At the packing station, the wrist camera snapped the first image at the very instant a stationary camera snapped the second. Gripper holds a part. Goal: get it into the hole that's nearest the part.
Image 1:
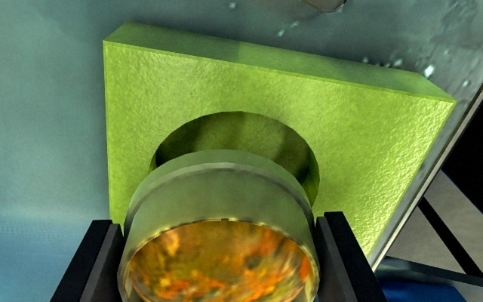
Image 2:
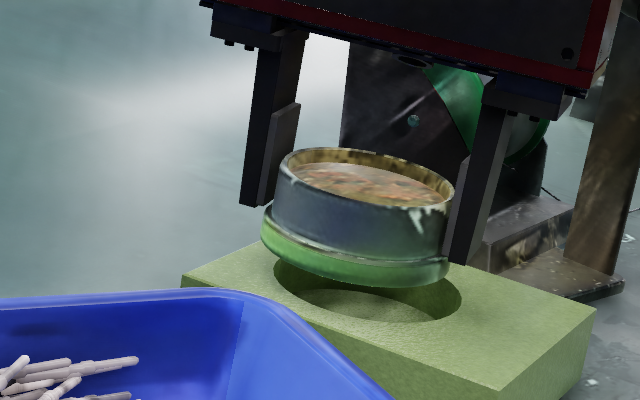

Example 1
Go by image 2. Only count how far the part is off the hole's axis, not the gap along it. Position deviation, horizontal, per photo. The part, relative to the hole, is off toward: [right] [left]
Left

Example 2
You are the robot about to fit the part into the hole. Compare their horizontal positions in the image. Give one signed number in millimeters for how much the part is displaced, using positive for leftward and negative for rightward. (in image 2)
+7.3 mm

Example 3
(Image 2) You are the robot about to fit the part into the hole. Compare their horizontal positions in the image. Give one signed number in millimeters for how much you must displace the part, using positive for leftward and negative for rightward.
-7.3 mm

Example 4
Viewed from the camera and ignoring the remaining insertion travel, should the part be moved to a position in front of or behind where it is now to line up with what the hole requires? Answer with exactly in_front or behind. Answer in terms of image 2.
behind

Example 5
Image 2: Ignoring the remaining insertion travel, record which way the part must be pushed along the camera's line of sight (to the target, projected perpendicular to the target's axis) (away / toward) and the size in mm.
Away, 5.5 mm
